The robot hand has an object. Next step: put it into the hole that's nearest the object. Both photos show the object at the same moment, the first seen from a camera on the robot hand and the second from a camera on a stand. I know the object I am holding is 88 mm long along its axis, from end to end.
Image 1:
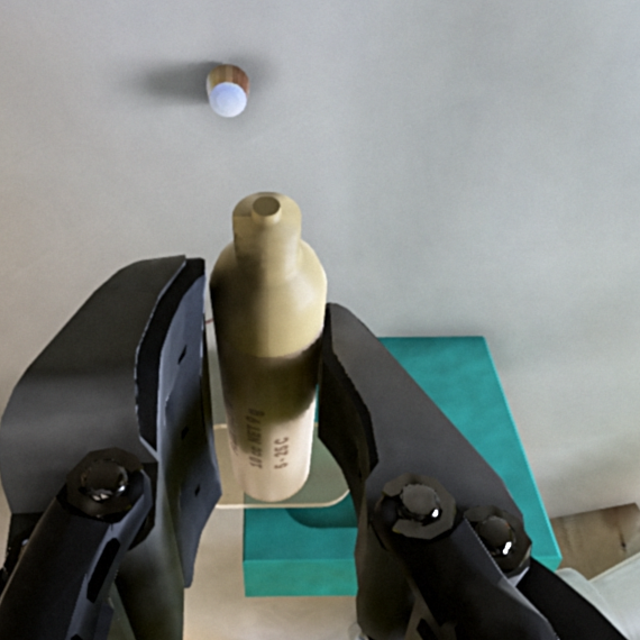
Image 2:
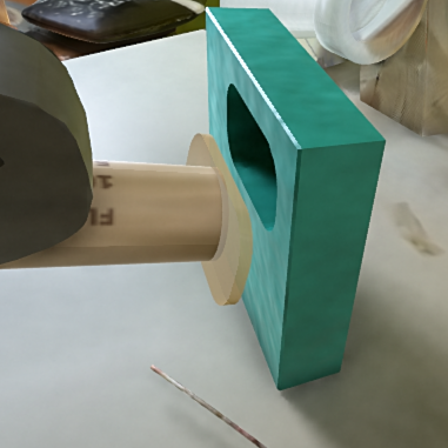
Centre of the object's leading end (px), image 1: (270,465)
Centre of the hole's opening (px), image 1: (363,486)
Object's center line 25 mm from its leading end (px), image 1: (269,418)
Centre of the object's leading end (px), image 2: (218,214)
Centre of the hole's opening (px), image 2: (248,154)
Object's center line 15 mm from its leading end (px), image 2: (135,213)
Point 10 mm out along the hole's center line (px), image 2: (205,159)
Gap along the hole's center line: 12.7 mm
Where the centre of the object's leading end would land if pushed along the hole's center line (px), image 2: (281,204)
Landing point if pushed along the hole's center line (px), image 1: (271,495)

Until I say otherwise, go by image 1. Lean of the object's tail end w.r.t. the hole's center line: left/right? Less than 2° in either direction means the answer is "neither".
neither

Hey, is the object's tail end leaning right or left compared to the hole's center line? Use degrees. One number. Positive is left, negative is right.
-1

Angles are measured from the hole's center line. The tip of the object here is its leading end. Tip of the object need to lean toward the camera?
Yes

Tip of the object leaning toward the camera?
No

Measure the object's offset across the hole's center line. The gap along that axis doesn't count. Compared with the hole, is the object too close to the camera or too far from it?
Too close

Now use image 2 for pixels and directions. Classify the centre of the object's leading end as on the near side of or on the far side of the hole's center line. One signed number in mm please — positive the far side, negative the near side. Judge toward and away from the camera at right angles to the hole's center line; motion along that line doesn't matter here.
-20.6

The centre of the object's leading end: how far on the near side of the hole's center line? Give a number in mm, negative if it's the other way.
+20.6

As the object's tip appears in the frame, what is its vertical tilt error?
Tip tilted down

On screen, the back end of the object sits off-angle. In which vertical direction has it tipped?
Up
